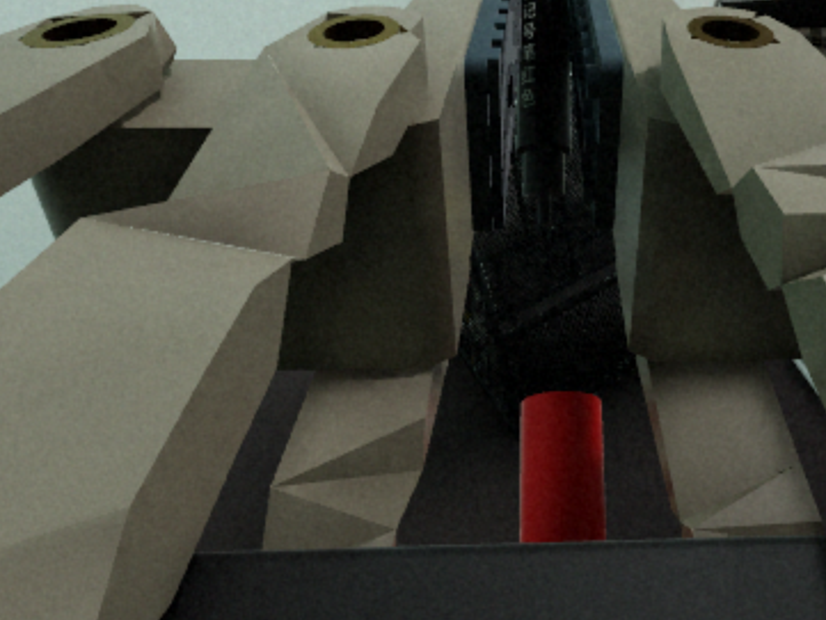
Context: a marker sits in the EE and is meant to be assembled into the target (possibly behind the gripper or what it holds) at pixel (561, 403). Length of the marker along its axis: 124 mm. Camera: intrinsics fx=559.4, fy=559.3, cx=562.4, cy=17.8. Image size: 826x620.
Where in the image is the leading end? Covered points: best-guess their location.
[543, 226]
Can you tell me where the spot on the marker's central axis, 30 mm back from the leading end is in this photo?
[543, 47]
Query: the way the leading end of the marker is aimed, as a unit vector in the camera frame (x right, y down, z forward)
[0.02, 0.89, -0.46]
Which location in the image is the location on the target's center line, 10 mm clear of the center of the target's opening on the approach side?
[559, 315]
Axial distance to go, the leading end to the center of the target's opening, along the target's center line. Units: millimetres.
24 mm
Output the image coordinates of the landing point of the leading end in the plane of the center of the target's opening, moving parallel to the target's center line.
[542, 409]
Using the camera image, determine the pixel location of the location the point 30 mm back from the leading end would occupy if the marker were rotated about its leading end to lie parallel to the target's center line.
[544, 81]
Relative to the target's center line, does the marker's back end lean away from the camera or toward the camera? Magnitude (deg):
Toward, 22°
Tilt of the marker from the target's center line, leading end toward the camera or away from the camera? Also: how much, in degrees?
Away, 22°
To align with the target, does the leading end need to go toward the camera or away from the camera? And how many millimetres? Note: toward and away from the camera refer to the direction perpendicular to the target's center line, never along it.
Toward, 2 mm
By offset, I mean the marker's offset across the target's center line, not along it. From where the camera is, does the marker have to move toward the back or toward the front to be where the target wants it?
front
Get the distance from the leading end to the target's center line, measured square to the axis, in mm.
3 mm
